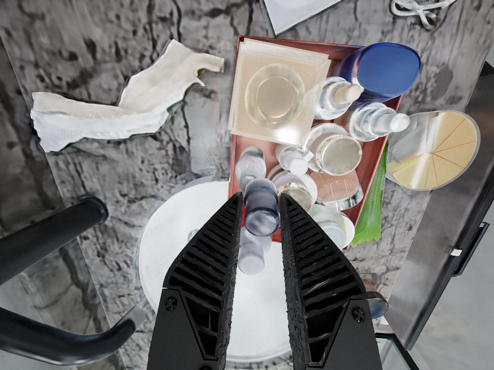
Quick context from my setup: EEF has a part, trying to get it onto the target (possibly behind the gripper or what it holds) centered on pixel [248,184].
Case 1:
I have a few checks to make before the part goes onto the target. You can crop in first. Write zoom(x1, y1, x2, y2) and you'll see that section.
zoom(200, 150, 300, 250)
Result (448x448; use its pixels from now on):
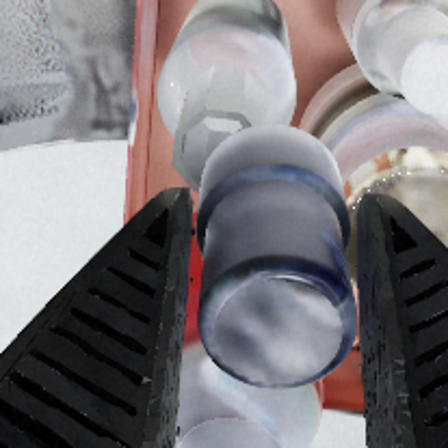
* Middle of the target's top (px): (217, 153)
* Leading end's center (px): (270, 188)
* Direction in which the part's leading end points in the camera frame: [0.05, -0.42, 0.91]
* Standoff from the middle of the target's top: 15 mm
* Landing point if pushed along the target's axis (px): (269, 154)
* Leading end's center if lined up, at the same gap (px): (212, 187)

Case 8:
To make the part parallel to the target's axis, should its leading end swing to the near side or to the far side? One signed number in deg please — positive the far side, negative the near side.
4.7

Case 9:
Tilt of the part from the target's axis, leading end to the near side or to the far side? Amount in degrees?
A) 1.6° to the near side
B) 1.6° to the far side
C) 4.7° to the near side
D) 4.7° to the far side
C

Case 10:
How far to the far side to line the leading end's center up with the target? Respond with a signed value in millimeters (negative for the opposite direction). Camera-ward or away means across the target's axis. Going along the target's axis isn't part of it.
0

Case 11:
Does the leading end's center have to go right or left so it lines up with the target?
Left
